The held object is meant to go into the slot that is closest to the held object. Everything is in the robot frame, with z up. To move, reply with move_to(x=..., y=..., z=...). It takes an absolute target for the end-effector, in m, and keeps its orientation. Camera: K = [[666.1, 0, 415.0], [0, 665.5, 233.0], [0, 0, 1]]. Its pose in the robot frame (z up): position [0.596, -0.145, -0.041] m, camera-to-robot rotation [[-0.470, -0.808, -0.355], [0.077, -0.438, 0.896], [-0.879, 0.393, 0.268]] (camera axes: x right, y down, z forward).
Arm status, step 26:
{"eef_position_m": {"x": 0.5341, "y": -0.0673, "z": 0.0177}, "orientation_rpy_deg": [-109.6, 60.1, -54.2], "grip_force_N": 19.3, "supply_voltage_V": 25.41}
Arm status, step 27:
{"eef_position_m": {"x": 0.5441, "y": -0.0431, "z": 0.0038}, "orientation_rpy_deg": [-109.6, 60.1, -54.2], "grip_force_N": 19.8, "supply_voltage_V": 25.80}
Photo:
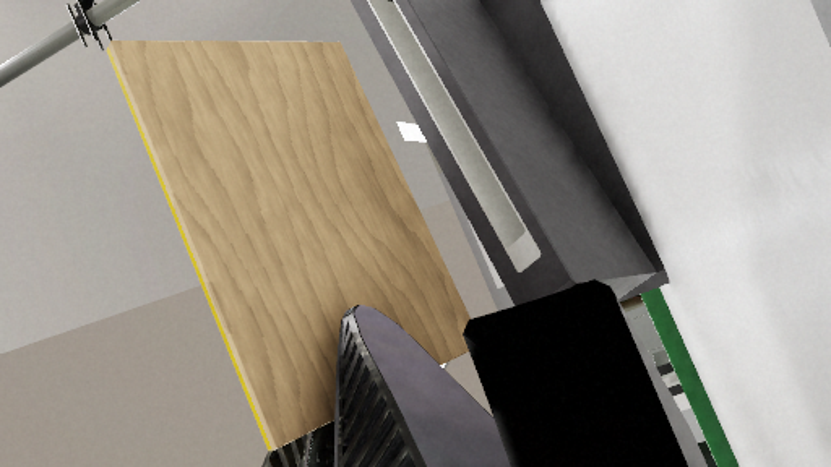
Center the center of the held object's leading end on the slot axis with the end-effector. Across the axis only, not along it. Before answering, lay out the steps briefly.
Now at {"x": 0.5441, "y": -0.0431, "z": 0.0038}
Move by {"x": 0.0162, "y": 0.0076, "z": -0.0087}
x: 0.5441 + 0.0162 = 0.5603
y: -0.0431 + 0.0076 = -0.0355
z: 0.0038 - 0.0087 = -0.0049
Final answer: move_to(x=0.5603, y=-0.0355, z=-0.0049)
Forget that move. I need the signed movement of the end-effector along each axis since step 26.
{"x": 0.0100, "y": 0.0242, "z": -0.0139}
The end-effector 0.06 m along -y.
move_to(x=0.5441, y=-0.1031, z=0.0038)
